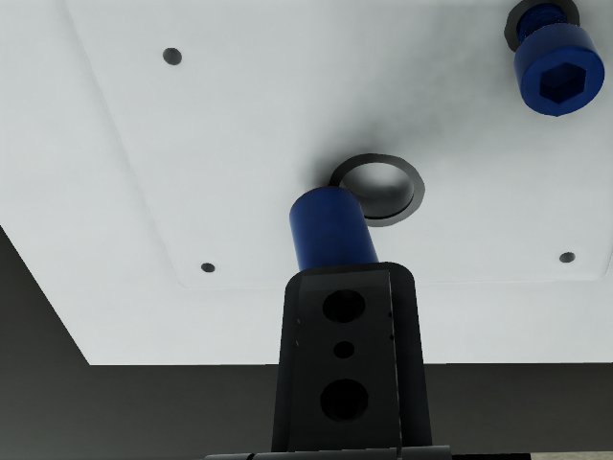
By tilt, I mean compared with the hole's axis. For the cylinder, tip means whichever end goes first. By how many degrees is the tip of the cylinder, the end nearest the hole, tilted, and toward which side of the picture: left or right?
13° to the left
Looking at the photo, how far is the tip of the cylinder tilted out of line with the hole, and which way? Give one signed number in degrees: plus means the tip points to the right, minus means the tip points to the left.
-13°
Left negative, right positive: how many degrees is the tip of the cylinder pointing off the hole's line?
-13°
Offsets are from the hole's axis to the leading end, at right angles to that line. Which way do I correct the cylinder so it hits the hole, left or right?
right
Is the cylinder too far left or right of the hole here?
left
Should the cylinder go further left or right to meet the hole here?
right
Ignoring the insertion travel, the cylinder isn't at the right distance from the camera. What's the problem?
It's too far from the camera.
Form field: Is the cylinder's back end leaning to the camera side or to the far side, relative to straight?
The back end leans 2° to the camera side.
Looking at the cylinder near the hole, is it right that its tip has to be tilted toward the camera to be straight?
Yes
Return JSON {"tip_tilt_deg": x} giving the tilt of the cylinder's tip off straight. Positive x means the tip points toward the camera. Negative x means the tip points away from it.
{"tip_tilt_deg": -2}
